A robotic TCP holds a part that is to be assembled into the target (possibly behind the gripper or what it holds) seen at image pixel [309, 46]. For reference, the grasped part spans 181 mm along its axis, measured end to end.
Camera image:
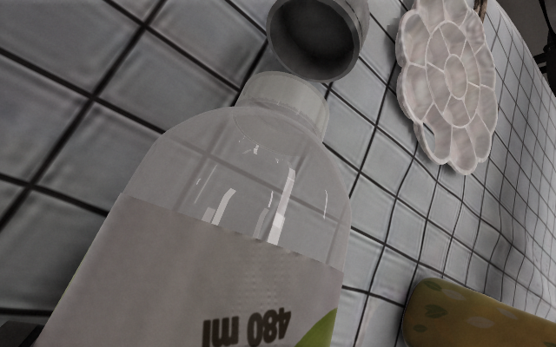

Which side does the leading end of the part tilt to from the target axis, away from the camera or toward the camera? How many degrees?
8° away
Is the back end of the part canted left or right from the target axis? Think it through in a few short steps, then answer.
Leading end at (285, 108)
50 mm back along its center line: (239, 226)
If it were straight, that would be at (229, 222)
The difference has a component of 9.8 px right
At about 2.93 px/mm, that's 9.8 / 2.93 = 3.3 mm
Its back end leans asin(3.3 / 50) = 4° that way, so its leading end points left
Answer: Right
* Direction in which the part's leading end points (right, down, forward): [0.32, -0.88, 0.34]
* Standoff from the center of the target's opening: 31.5 mm
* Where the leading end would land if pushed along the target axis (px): (313, 51)
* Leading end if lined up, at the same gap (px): (280, 104)
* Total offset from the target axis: 2.7 mm
